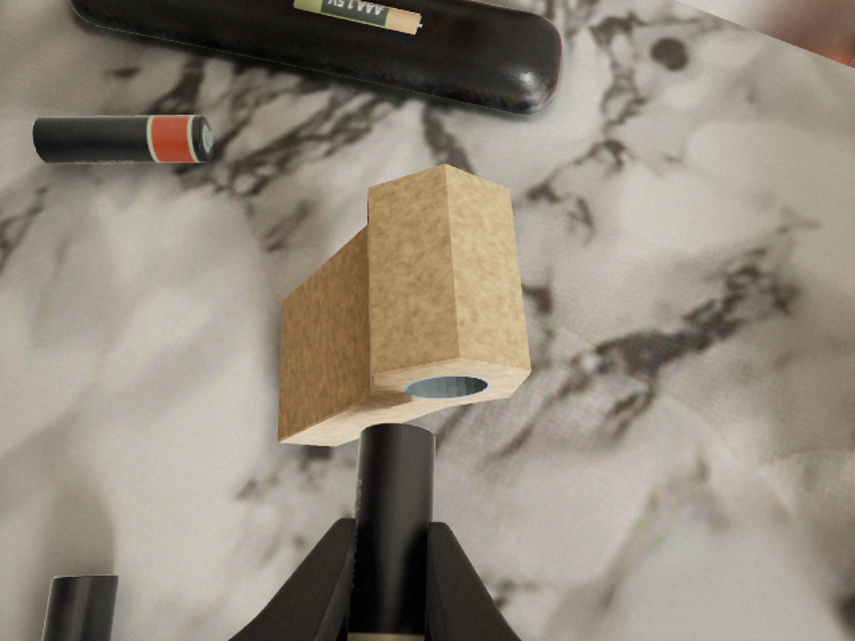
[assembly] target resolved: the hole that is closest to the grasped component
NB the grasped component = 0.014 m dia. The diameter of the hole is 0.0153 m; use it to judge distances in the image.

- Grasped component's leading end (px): x=397, y=433
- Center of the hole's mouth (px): x=447, y=388
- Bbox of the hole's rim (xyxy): [406, 376, 487, 398]
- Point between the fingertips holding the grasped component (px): x=391, y=549
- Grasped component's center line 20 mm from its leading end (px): x=391, y=547
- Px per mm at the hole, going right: 5.3
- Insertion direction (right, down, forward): [-0.05, -0.93, 0.37]
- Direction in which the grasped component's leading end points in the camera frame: [0.03, -0.89, 0.46]
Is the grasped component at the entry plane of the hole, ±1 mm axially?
No
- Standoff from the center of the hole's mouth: 7.8 mm
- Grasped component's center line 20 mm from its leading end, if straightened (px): x=401, y=547
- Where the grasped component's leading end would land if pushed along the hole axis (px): x=396, y=392
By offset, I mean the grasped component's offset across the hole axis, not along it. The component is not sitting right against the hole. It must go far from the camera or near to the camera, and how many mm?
Near to the camera, by 1.6 mm.
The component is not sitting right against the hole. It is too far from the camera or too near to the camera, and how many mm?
Too far from the camera, by 1.6 mm.
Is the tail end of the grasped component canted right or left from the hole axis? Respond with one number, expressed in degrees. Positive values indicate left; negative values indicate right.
5
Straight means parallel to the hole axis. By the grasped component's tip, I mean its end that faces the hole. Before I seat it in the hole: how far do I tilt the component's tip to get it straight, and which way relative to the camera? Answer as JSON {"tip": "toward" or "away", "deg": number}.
{"tip": "toward", "deg": 6}
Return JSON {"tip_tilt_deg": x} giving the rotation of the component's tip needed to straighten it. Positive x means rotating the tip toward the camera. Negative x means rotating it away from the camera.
{"tip_tilt_deg": 6}
